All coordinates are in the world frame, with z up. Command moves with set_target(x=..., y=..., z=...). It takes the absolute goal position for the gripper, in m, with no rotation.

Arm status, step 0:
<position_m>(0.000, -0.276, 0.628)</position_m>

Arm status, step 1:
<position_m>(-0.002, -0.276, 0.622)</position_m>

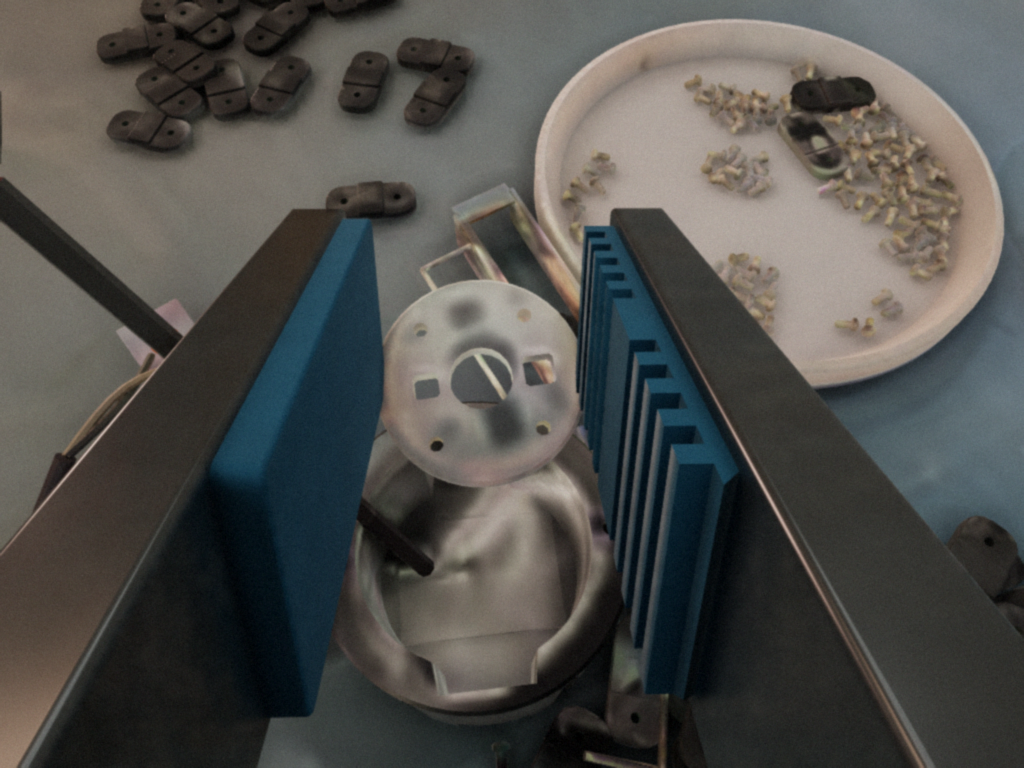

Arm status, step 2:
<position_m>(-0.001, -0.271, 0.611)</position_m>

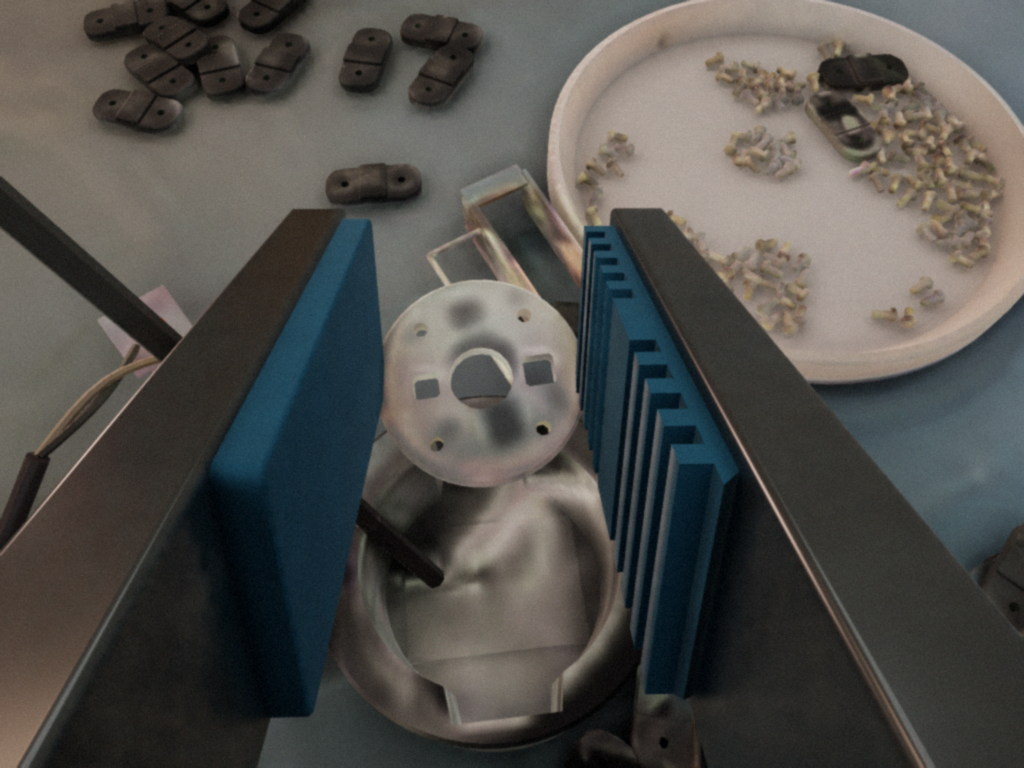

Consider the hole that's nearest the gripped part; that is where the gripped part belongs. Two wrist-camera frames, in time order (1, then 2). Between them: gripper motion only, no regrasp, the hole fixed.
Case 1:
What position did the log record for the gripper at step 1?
(-0.002, -0.276, 0.622)
